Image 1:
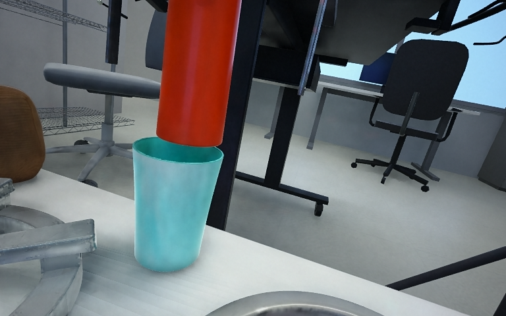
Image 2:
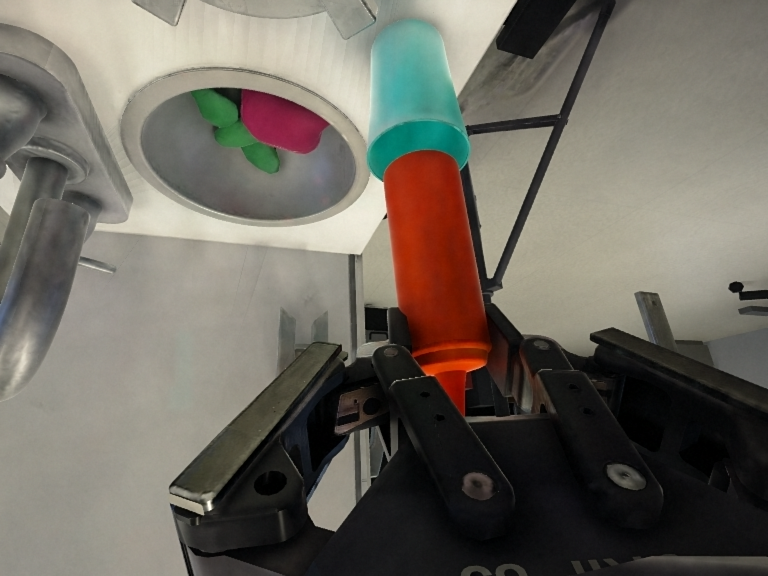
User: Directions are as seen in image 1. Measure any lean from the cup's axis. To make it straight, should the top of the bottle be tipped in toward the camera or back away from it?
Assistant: It should be tipped 2 degrees in toward the camera.
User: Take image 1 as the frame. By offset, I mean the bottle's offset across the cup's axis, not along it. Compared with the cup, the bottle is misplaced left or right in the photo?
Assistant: Right
